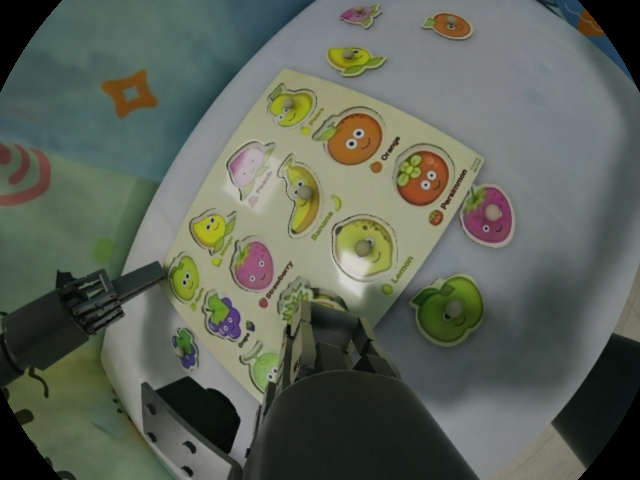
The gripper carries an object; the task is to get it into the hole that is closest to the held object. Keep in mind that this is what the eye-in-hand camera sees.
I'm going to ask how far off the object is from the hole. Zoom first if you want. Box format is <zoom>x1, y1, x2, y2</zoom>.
<zoom>240, 270, 410, 440</zoom>
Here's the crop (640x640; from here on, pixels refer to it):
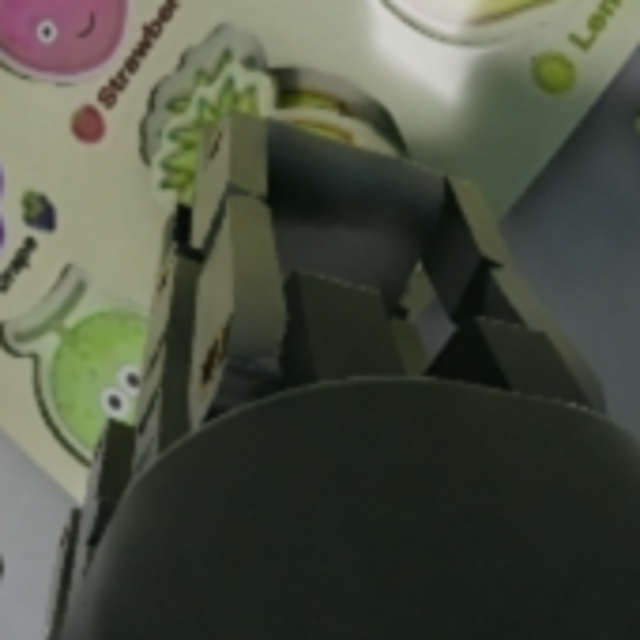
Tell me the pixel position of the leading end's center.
(286, 203)
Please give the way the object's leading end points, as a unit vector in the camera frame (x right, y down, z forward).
[0.40, 0.12, 0.91]
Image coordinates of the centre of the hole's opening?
(270, 163)
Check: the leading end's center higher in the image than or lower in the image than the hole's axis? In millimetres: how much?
Lower, 7.1 mm
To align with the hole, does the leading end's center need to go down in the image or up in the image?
Up
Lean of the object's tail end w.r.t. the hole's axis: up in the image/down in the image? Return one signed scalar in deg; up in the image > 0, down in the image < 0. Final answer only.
2
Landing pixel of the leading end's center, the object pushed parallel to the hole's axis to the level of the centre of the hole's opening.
(294, 197)
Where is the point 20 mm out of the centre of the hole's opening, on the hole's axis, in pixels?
(235, 183)
